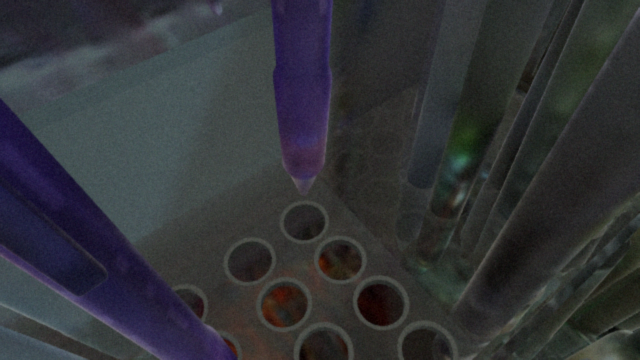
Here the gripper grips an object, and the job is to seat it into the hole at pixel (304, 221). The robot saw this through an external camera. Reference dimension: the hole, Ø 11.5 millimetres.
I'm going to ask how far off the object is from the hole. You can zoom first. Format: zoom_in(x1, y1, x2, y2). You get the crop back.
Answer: zoom_in(230, 80, 390, 240)
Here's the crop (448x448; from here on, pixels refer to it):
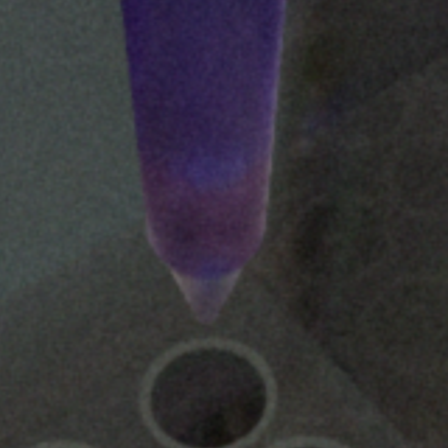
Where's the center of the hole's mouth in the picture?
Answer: (208, 395)
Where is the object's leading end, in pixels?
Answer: (206, 320)
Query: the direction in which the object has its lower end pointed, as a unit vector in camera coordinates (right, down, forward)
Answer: [-0.03, 0.54, 0.84]
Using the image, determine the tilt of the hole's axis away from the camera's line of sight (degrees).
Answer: 31°
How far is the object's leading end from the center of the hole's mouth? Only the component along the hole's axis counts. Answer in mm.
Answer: 4 mm
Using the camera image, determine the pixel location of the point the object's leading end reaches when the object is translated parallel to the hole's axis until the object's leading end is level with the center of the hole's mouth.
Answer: (209, 344)
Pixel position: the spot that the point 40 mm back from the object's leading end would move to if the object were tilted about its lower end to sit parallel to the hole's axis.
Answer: (175, 7)
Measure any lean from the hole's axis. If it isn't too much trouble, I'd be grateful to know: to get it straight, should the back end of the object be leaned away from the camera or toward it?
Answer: Away
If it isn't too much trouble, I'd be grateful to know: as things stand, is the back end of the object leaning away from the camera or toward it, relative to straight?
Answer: Toward
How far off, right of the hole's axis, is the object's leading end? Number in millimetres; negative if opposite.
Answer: 1
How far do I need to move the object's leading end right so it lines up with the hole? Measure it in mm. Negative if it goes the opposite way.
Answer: -1
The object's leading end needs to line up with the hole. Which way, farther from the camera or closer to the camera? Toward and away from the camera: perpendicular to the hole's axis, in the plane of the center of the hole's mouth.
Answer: closer
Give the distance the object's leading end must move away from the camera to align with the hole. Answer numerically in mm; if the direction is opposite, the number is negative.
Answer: -6
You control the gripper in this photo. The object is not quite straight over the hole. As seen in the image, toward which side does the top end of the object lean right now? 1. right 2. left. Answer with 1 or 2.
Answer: 1
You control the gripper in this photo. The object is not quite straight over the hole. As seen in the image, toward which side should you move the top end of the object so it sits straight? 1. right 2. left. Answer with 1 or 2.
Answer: 2
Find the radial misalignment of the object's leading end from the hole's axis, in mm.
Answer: 6 mm
